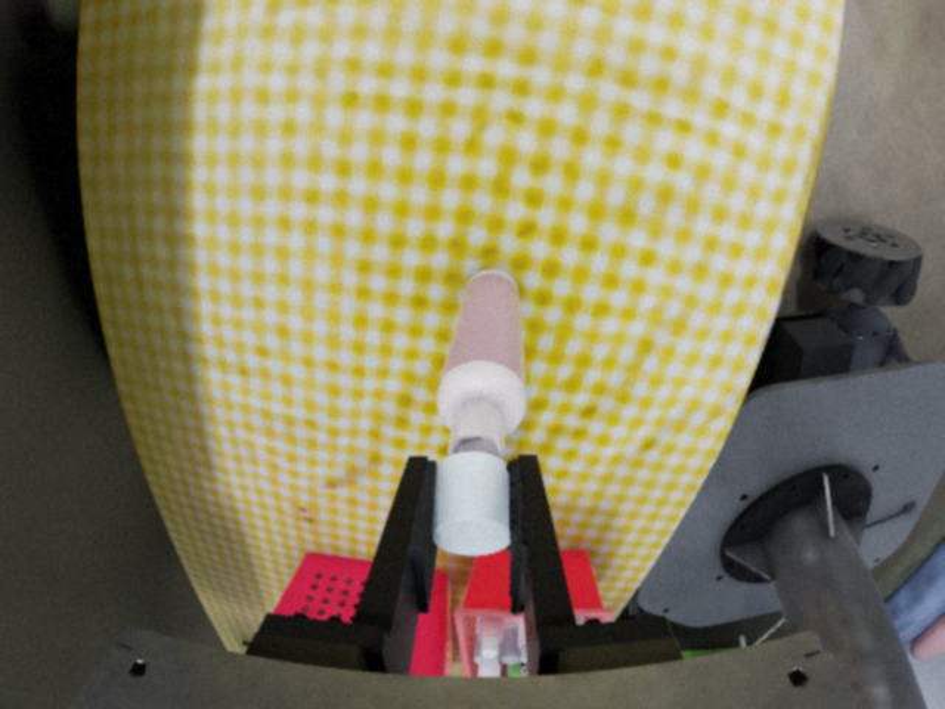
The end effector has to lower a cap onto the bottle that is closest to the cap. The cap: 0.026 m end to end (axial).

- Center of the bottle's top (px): x=476, y=454
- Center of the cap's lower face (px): x=473, y=473
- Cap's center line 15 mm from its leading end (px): x=472, y=510
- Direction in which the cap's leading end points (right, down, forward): [0.01, -0.65, 0.76]
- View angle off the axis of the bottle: 42 deg
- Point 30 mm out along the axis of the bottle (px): x=469, y=516
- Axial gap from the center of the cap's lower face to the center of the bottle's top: 10.2 mm
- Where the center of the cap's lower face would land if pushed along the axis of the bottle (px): x=475, y=453
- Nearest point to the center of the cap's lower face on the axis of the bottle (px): x=474, y=473

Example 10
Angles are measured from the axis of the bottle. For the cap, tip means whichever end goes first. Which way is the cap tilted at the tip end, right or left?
Left

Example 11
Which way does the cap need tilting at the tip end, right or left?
Right

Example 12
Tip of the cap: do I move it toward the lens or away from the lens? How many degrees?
Away from the lens, 10°

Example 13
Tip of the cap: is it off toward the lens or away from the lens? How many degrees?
Toward the lens, 10°
